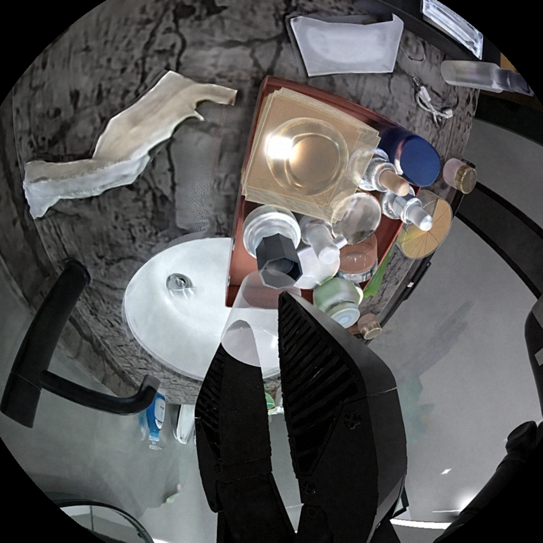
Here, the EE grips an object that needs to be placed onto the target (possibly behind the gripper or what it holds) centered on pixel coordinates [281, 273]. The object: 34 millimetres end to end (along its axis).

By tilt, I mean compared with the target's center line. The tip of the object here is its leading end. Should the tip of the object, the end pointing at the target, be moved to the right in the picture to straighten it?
No

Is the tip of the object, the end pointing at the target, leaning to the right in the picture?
Yes

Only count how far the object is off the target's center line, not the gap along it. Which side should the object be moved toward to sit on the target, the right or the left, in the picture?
right

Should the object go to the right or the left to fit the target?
It should go to the right.

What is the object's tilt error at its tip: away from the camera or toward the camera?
The tip is off by 6° away from the camera.

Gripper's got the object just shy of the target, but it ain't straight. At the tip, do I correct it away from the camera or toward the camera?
Toward

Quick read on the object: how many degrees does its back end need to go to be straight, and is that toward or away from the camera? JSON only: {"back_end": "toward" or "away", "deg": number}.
{"back_end": "away", "deg": 6}

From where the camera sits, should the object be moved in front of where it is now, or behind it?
behind

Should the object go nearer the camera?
No

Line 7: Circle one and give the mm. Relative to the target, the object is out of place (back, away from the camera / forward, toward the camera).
Forward, toward the camera, 3 mm
